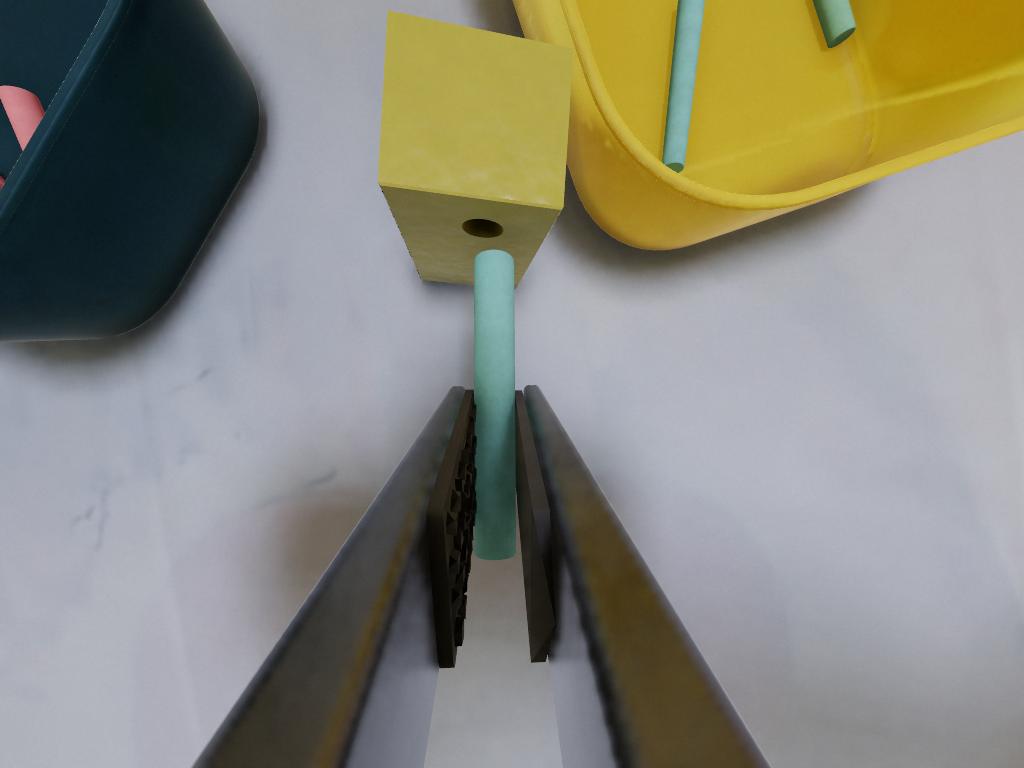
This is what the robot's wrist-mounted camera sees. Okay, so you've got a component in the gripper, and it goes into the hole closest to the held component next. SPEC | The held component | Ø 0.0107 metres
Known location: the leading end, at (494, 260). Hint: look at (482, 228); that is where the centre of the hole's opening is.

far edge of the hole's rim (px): (482, 237)
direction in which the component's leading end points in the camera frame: [-0.02, -0.98, 0.21]
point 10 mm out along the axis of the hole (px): (480, 265)
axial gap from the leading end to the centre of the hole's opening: 9.0 mm
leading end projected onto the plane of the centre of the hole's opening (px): (496, 227)
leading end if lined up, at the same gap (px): (480, 261)

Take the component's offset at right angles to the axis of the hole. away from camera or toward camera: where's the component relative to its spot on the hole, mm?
toward camera, 1.9 mm

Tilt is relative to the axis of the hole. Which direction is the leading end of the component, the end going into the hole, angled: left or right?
left

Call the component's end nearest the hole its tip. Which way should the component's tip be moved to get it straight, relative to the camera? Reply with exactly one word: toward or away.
toward

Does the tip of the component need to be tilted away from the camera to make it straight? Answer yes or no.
no
